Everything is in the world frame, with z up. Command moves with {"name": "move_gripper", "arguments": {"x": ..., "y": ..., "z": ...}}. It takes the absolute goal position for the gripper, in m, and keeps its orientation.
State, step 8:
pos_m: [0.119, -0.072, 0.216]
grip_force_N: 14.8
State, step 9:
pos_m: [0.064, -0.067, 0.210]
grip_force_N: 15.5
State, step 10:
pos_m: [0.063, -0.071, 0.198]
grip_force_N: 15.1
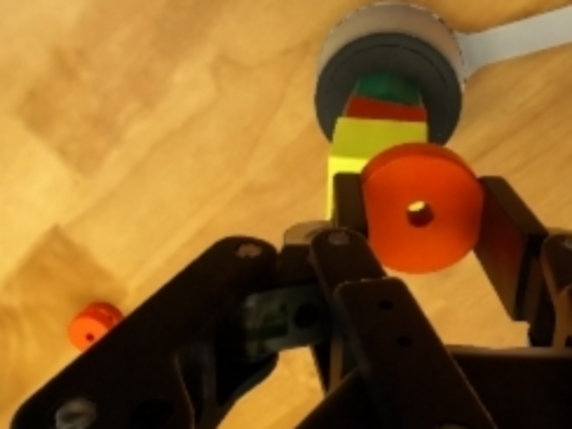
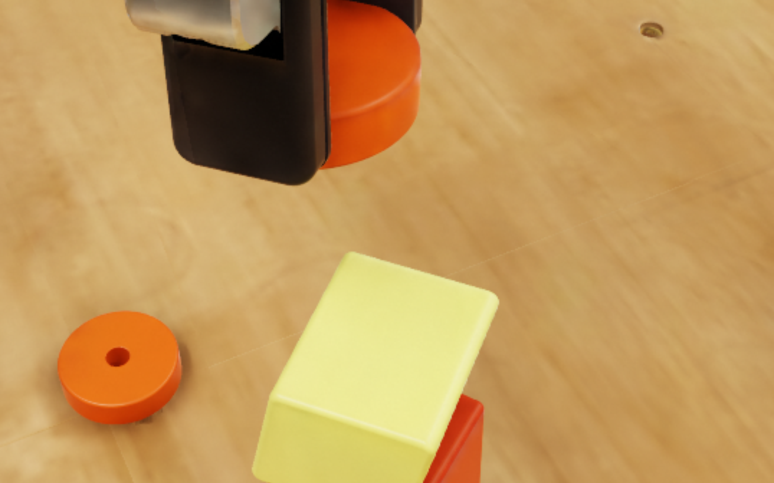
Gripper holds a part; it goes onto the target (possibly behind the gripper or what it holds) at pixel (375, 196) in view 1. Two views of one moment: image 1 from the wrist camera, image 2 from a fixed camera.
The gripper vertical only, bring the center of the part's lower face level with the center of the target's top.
{"name": "move_gripper", "arguments": {"x": 0.063, "y": -0.071, "z": 0.161}}
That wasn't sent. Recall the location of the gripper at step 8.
[0.119, -0.072, 0.216]
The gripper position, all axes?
[0.063, -0.071, 0.198]
